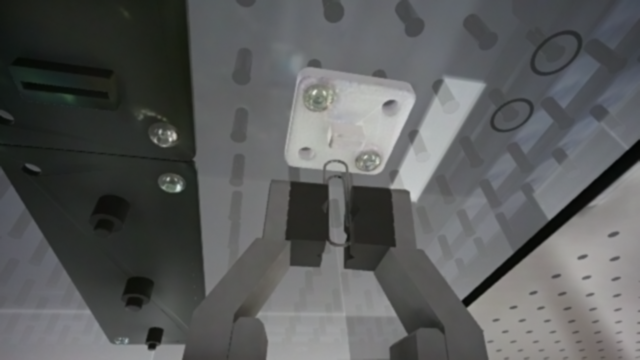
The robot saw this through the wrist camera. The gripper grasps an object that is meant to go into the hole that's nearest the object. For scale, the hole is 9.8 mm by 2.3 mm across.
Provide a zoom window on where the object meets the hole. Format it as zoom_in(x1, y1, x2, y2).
zoom_in(220, 70, 410, 260)
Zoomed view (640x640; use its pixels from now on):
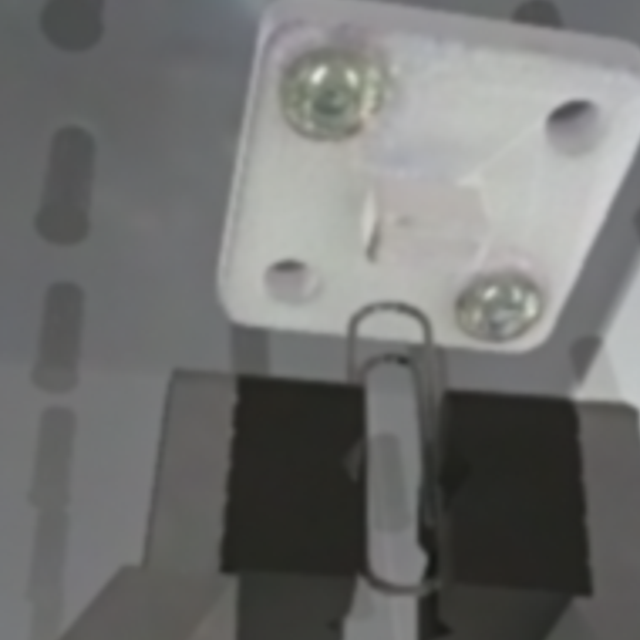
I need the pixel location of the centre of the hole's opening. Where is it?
(429, 245)
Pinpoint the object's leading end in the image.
(389, 303)
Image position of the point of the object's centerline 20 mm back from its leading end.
(393, 452)
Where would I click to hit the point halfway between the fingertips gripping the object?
(394, 409)
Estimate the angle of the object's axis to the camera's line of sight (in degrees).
36
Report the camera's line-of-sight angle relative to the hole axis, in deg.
41
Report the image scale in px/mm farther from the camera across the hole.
7.3
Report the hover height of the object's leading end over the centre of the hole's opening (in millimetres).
12.7
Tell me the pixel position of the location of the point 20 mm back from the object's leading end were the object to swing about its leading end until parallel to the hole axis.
(413, 472)
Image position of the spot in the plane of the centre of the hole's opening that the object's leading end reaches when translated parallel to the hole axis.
(376, 216)
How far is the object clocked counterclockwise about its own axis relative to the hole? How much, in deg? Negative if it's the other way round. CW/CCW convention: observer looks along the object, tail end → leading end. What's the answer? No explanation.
12
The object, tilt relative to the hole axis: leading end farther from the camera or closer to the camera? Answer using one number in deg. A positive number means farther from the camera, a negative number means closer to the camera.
8
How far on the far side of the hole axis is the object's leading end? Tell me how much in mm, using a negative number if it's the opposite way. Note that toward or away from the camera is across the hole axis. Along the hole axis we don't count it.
-5.0
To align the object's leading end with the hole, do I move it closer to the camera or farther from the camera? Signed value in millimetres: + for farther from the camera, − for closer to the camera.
5.0
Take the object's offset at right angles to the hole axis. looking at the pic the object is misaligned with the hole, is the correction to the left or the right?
to the right
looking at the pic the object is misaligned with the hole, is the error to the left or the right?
to the left
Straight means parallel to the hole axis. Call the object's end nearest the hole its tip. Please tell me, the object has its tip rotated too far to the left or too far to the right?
Too far to the right.
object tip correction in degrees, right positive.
-4
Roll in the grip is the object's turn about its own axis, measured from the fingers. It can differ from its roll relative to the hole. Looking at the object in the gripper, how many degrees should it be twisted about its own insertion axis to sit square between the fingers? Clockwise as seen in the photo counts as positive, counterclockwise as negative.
6°
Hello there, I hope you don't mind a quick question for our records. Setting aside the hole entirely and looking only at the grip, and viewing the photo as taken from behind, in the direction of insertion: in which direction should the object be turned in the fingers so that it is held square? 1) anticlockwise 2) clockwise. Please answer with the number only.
2
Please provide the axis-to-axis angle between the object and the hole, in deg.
8
